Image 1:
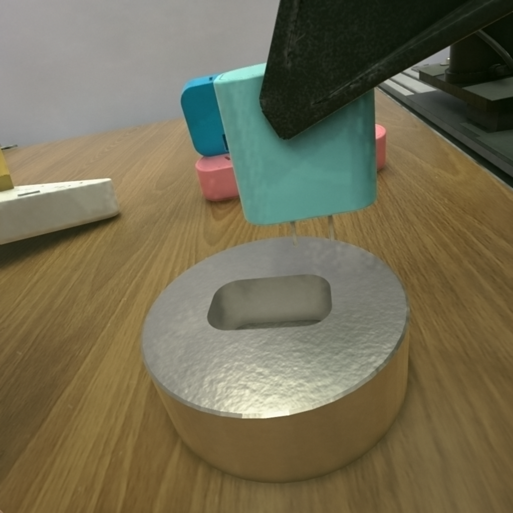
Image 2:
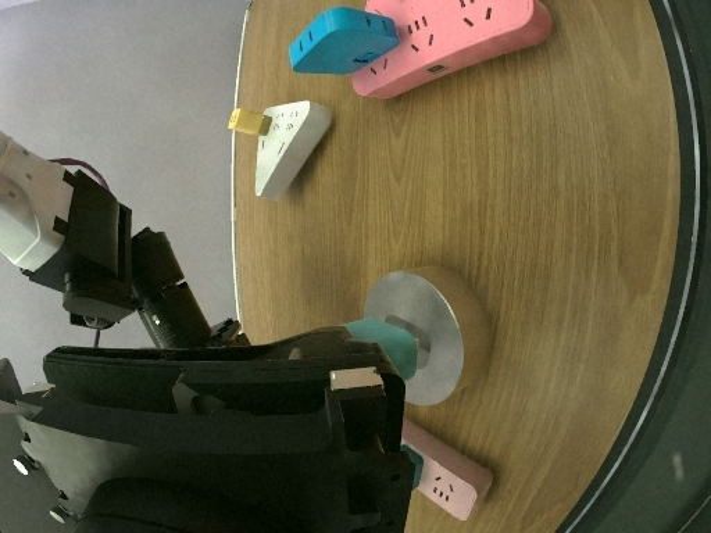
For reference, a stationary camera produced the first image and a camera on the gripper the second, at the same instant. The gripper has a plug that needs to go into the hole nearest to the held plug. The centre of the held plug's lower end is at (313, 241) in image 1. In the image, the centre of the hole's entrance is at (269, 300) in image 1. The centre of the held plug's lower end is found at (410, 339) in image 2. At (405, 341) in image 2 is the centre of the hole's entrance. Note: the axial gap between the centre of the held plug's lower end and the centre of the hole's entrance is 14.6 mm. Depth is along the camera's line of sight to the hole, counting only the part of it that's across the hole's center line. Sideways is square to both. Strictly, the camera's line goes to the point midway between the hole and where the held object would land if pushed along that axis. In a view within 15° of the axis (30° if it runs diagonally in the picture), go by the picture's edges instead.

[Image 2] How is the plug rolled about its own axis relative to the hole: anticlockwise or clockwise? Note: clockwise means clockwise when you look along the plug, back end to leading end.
anticlockwise
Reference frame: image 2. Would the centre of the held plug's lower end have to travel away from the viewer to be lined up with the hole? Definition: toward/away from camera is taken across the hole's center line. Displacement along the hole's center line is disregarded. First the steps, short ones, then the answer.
Image 2: leading end at (410, 339), hole at (405, 341)
Image 1: leading end at (313, 241), hole at (269, 300)
Let g be the gap along the axis, d the offset away from image 2's camera, and s the offset downward in image 2
s ≈ 0.1 mm
In image 2 it looks -3.2 mm out along the axis: 0.76 g + 0.65 d = -3.2
In image 1 it looks 17.2 mm out along the axis: 0.79 g - 0.26 d - 0.55 s = 17.2
Solving: g = 14.6 mm, d = -22.0 mm
Answer: yes
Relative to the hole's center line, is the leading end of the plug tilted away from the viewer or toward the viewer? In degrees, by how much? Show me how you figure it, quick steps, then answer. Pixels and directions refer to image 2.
Leading end at (410, 339)
10 mm back along its center line: (397, 344)
If it were straight, that would be at (397, 344)
The difference has a component of 0.1 px away from the viewer
At about 1.15 px/mm, that's 0.1 / 1.15 = 0.1 mm
Its back end leans asin(0.1 / 10) = 1° that way, so its leading end points toward the viewer
Answer: toward, 1 degree
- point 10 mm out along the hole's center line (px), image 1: (264, 277)
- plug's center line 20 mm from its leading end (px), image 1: (306, 189)
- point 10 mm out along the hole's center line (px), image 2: (393, 345)
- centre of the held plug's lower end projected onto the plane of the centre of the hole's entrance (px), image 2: (427, 333)
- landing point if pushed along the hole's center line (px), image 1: (317, 274)
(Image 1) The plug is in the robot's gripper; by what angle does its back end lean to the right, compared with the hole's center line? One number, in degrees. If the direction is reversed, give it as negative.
-1
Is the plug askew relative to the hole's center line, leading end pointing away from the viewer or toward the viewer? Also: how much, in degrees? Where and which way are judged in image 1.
0 degrees
